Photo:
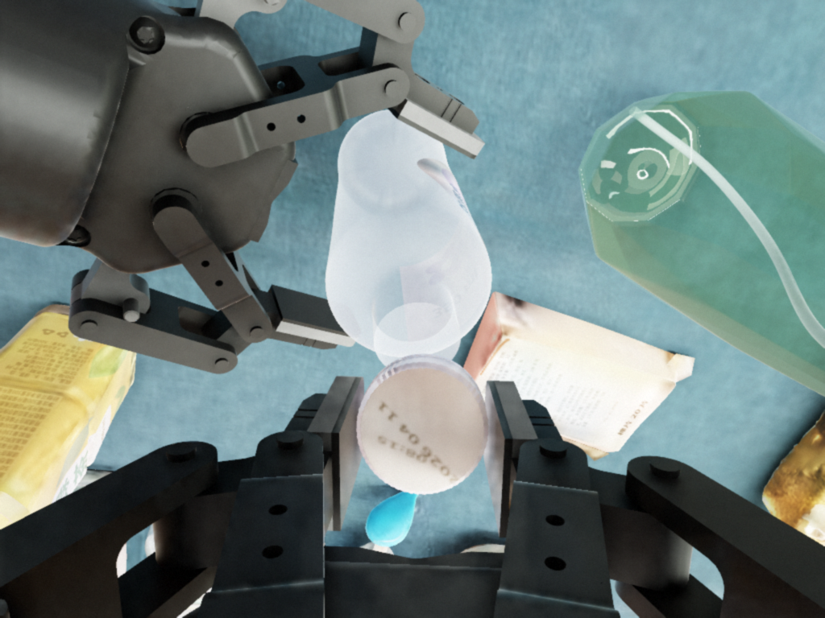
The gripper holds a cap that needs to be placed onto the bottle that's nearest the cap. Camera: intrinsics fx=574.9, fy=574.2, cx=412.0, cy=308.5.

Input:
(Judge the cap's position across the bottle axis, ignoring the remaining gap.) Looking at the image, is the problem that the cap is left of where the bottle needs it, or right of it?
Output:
It's left of it.
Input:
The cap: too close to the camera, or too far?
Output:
Too far
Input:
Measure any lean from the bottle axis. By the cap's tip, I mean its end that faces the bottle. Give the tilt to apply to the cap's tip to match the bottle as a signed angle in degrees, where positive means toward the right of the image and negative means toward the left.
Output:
-2°
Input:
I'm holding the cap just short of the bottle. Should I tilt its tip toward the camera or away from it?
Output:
Toward the camera.
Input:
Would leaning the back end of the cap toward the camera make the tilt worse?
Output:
Yes
